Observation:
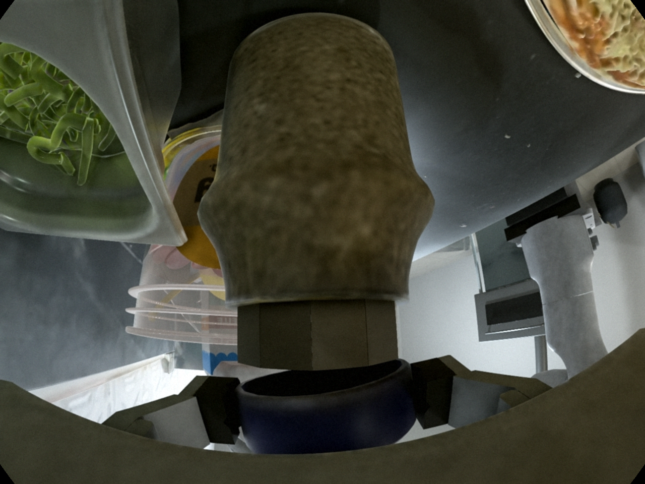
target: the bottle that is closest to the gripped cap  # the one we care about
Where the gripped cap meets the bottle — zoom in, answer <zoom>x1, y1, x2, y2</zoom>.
<zoom>160, 144, 500, 484</zoom>
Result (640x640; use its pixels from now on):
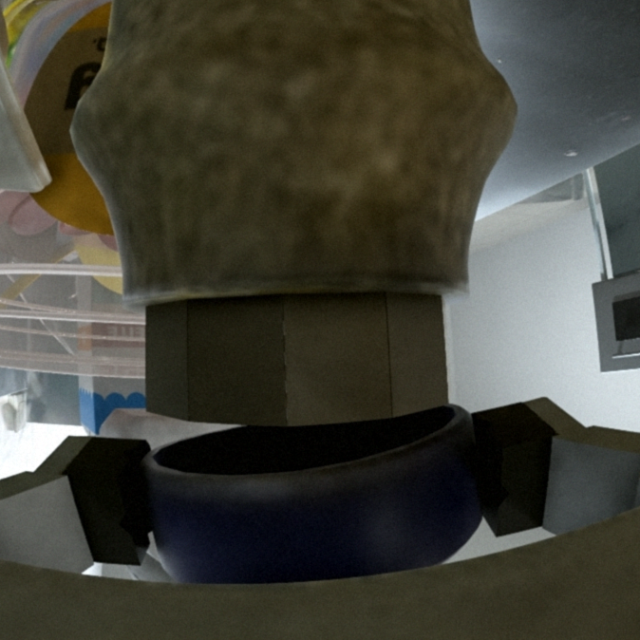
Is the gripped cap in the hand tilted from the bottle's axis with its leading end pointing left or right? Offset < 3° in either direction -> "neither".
left
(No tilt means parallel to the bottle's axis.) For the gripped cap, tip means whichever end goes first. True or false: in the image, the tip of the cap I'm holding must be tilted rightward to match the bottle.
True
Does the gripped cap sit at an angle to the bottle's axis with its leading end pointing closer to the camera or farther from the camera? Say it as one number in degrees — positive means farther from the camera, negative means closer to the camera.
-0.8
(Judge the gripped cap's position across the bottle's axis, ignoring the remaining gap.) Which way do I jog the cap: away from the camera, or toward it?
toward
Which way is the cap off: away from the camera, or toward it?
away
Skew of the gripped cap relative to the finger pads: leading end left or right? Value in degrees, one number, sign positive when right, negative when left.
-4.1
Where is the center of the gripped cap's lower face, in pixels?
x=304, y=435
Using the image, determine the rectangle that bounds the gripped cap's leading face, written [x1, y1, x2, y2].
[139, 401, 470, 479]
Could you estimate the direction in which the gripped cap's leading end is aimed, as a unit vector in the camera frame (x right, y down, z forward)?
[-0.15, -0.94, 0.31]
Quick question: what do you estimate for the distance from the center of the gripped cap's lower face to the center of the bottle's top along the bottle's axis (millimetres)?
6 mm
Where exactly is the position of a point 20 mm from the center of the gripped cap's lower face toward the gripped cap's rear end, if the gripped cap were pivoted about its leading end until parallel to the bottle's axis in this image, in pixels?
x=308, y=540
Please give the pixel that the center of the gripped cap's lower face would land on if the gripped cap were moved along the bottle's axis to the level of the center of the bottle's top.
x=303, y=403
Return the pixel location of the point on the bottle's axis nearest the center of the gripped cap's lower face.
x=301, y=438
